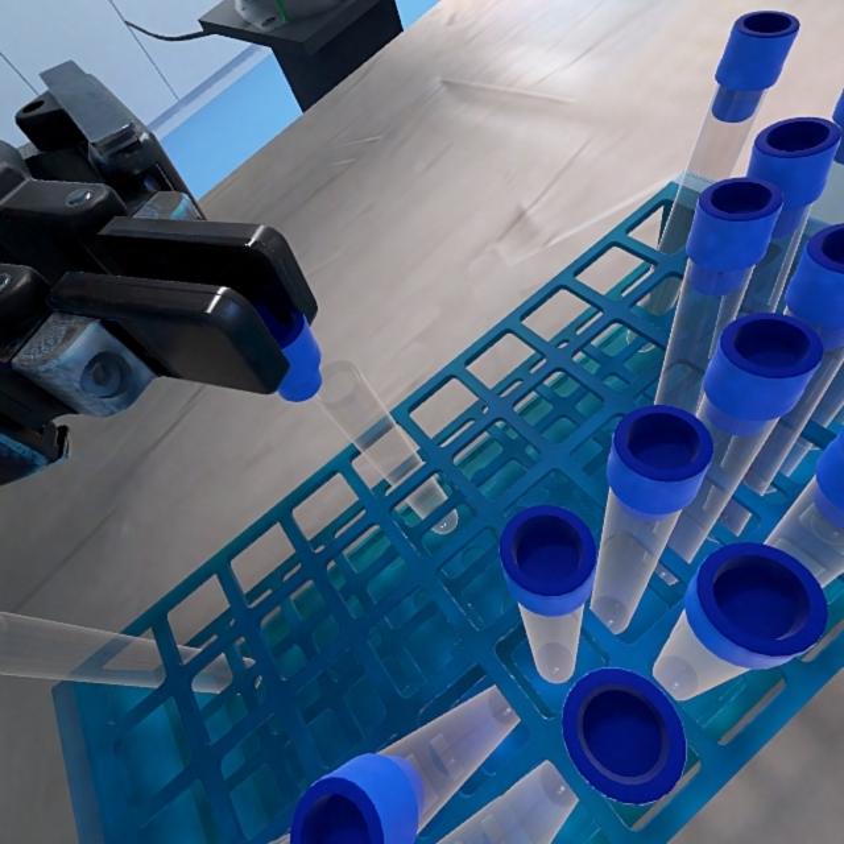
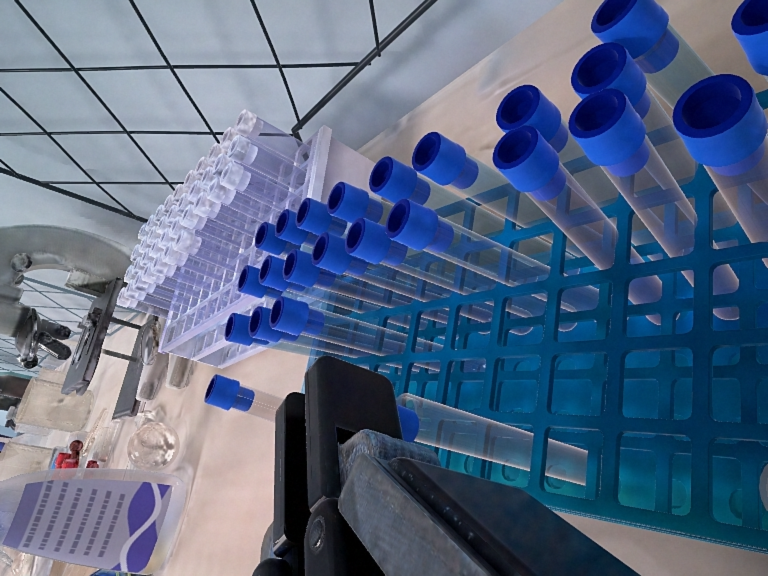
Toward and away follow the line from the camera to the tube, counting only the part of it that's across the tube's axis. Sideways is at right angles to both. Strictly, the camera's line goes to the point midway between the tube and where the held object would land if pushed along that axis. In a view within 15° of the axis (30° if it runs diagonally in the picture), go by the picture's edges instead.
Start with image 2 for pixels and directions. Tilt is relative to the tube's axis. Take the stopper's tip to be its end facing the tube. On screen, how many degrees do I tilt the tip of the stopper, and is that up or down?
4.4°, up
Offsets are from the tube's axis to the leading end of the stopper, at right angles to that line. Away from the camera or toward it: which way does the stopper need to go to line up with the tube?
away
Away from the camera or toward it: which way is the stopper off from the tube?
toward
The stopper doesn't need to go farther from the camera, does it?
Yes, it does.
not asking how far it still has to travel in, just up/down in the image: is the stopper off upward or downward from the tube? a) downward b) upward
a
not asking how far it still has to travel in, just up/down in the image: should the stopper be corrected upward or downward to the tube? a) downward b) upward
b
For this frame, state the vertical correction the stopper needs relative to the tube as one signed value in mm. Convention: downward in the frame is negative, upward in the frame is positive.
+3.4 mm
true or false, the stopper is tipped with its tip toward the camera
true
